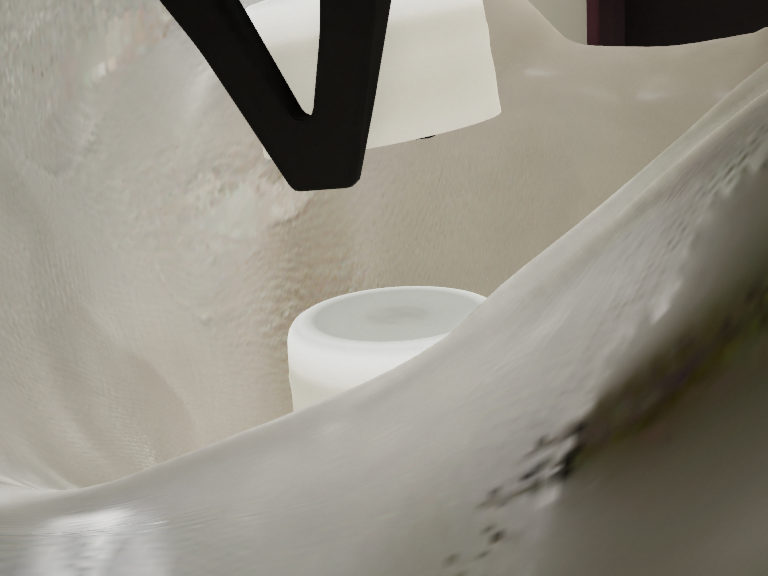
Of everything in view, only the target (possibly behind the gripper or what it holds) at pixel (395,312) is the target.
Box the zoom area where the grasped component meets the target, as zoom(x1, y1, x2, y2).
zoom(120, 0, 540, 420)
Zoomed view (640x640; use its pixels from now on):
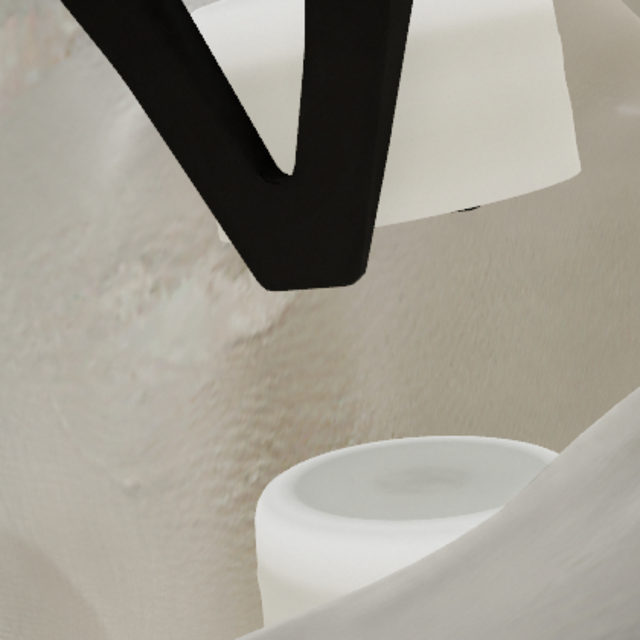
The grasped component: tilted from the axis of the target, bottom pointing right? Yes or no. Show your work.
Bottom at (399,202)
10 mm back along its center line: (386,134)
If it were straight, that would be at (394,133)
The difference has a component of 7.6 px left
At about 6.9 px/mm, that's 7.6 / 6.9 = 1.1 mm
Its top leans asin(1.1 / 10) = 6° that way, so its bottom points right
Final answer: Yes
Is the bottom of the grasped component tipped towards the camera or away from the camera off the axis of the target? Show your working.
If it were straight, the grasped component would be seen about 83° from end-on
It's seen about 85° from end-on
Its top leans 85 - 83 = 2° away from the camera, so its bottom points towards the camera
Final answer: Towards
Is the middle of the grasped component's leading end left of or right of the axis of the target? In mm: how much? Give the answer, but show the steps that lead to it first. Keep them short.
Bottom at (399,202), target at (420,476)
Gap along the axis ≈ 42.3 mm
Pushed straight on, it lands at (420,475)
Its miss has a component of 0.1 px right
Scale that way ≈ 6.46 px/mm
Offset = 0.1 / 6.46 = 0.0 mm
Final answer: 0.0 mm
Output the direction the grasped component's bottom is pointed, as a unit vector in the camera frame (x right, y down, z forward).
[0.19, 0.95, 0.25]
